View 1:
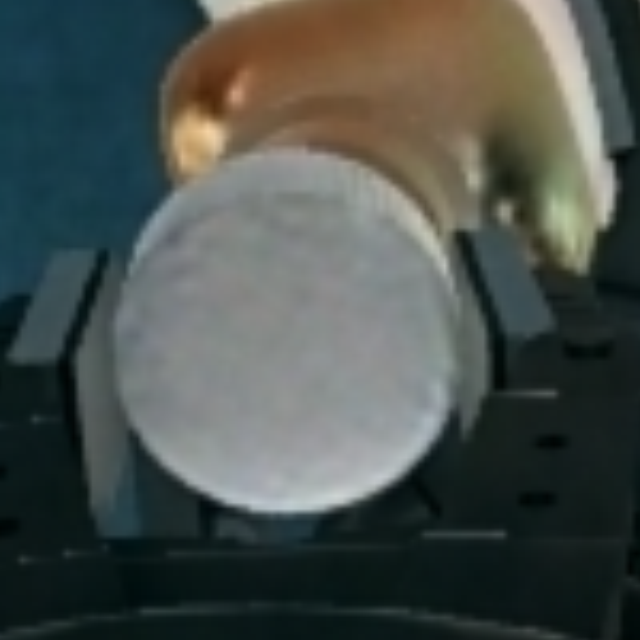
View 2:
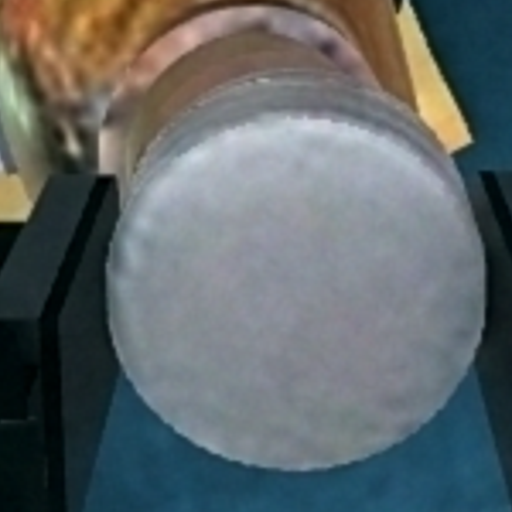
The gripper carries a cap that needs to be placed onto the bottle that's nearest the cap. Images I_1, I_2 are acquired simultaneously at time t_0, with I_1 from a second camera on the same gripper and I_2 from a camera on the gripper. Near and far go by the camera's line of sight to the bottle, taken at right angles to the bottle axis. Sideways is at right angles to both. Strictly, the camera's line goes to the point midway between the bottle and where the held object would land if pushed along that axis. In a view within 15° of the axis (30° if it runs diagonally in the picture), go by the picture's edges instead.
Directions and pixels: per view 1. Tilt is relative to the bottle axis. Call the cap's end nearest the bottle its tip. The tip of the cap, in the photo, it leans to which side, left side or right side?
left
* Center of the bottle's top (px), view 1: [319, 259]
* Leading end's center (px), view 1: [288, 306]
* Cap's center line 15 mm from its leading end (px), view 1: [288, 353]
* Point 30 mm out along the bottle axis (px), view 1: [266, 343]
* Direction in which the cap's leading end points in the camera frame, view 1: [0.03, -0.27, 0.96]
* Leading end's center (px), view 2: [296, 235]
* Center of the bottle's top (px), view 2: [264, 179]
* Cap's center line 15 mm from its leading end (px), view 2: [296, 291]
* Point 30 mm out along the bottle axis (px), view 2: [320, 279]
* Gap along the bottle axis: 17.8 mm
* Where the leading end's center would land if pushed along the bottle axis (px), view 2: [265, 179]
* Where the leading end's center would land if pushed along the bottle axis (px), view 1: [318, 258]
